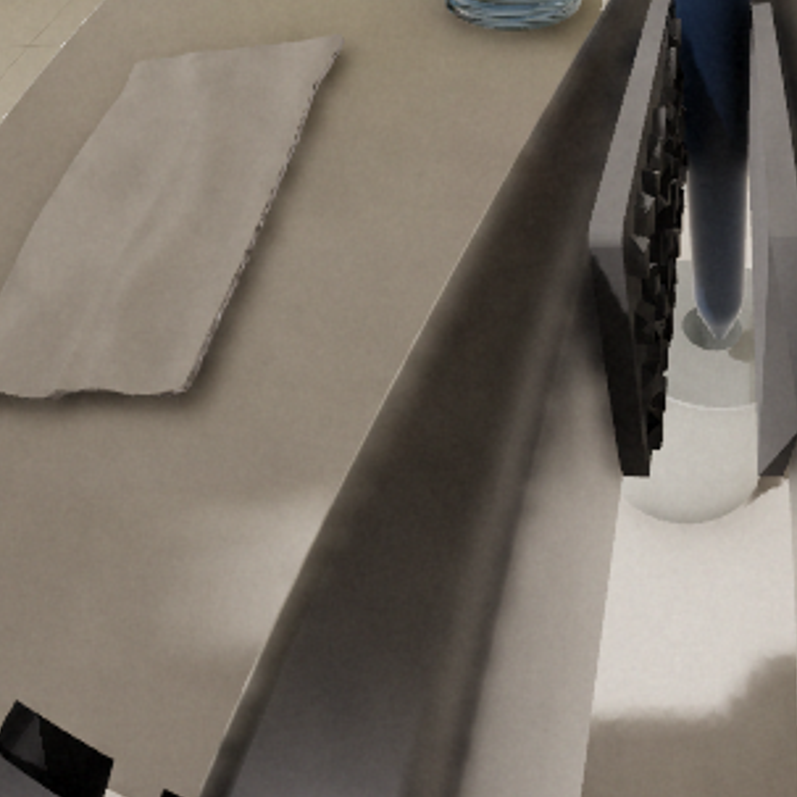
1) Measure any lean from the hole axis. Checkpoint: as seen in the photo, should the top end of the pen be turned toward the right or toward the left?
right
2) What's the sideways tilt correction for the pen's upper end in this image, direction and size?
Right, 7°
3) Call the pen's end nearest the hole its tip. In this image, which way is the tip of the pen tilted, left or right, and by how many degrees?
Right, 7 degrees
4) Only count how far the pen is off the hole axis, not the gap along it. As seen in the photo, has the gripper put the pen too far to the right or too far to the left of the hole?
It has put it too far to the right.
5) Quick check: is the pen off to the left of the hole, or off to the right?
It's off to the right.
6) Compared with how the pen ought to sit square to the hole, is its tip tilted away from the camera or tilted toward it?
Away from the camera
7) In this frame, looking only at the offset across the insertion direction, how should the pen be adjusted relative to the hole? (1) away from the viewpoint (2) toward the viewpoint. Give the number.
1
